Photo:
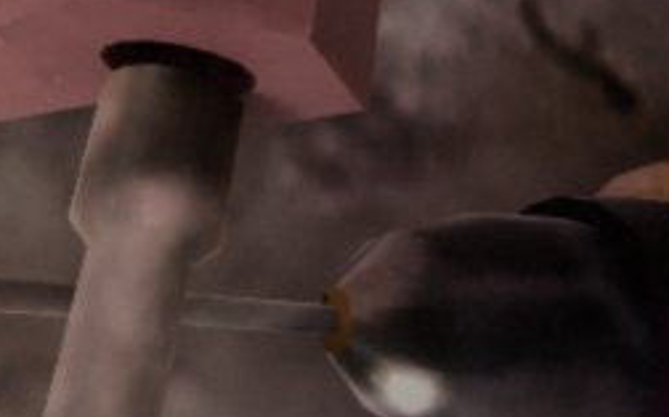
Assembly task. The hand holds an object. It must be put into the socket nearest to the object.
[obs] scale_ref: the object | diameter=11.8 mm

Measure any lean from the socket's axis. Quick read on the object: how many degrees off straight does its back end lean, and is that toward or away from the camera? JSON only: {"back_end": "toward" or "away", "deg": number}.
{"back_end": "toward", "deg": 9}
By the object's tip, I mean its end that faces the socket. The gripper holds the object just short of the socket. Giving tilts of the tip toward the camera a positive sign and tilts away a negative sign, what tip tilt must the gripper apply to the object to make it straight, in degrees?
+9°
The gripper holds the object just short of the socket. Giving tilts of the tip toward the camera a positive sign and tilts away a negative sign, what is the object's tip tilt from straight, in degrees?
-9°
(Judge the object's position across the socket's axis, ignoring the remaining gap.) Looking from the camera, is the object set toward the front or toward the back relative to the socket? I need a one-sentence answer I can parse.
It is set toward the back.
